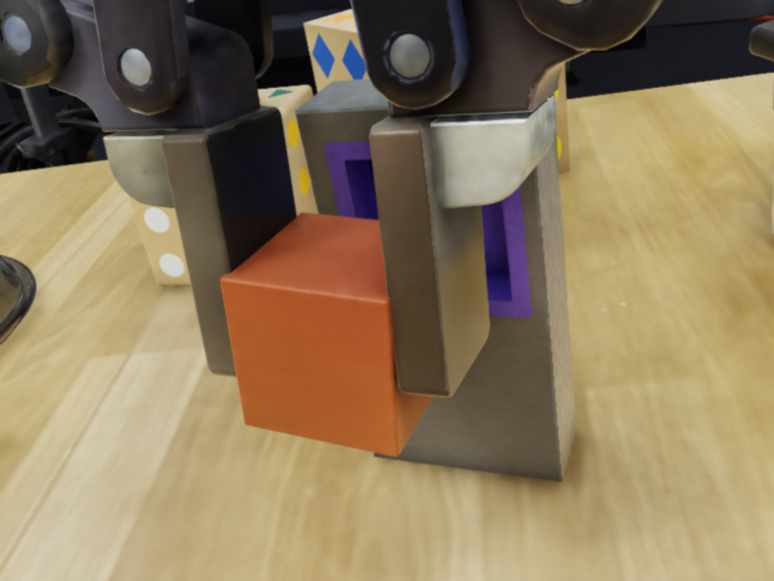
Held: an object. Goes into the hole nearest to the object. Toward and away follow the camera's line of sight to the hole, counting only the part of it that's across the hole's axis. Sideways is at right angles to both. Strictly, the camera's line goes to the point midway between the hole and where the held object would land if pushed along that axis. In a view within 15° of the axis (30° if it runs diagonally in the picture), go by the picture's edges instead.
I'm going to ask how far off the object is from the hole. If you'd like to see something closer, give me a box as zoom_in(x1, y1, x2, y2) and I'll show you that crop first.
zoom_in(200, 70, 600, 470)
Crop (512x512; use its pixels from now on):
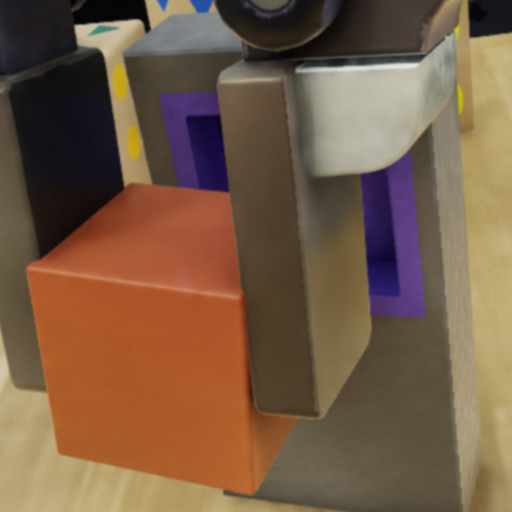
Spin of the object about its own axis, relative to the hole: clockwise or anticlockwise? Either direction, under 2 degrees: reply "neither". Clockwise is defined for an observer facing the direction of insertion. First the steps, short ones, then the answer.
Across its leading end, its midline runs from (139, 269) to (321, 293)
Matched to the hole, that would run from (140, 276) to (320, 285)
So it's rolled about 5° clockwise
So: Clockwise
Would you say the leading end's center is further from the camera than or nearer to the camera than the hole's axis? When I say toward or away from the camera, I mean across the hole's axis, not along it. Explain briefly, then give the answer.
Leading end at (227, 281), hole at (293, 207)
Gap along the axis ≈ 26.1 mm
Pushed straight in, it lands at (290, 191)
Its miss has a component of 11.0 px nearer to the camera
Scale that way ≈ 5.62 px/mm
Offset = 11.0 / 5.62 = 2.0 mm
So: Nearer
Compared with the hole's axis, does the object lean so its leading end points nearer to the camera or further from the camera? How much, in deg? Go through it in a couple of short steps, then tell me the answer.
If it were straight, the object would be seen about 39° from end-on
It's seen about 36° from end-on
Its tail end leans 39 - 36 = 3° nearer to the camera, so its leading end points further from the camera
So: Further, 3 degrees
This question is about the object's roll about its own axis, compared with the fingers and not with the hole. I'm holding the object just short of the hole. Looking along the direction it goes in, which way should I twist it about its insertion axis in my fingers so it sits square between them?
Counterclockwise
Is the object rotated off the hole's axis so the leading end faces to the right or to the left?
Right
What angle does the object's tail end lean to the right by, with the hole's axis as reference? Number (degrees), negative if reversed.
-3
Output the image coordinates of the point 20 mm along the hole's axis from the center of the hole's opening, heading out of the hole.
(247, 274)
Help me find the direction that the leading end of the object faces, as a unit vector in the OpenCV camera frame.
[0.37, -0.45, 0.81]
